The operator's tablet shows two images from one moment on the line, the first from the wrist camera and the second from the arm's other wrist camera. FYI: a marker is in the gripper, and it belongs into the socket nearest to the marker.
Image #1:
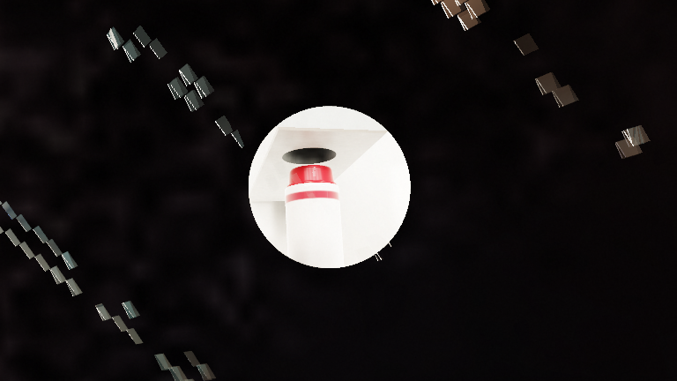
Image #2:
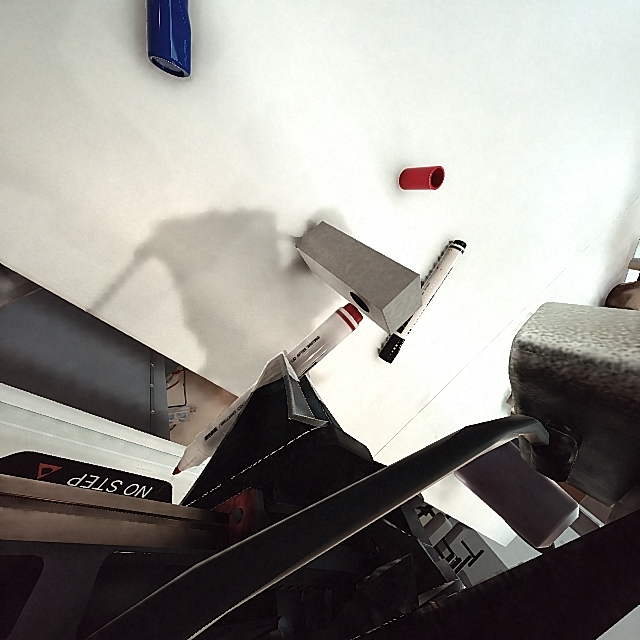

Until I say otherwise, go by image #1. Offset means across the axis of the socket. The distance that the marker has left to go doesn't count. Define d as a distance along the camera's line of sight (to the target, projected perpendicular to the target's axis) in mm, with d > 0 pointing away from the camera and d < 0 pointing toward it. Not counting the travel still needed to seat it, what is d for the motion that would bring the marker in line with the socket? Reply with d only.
3.4
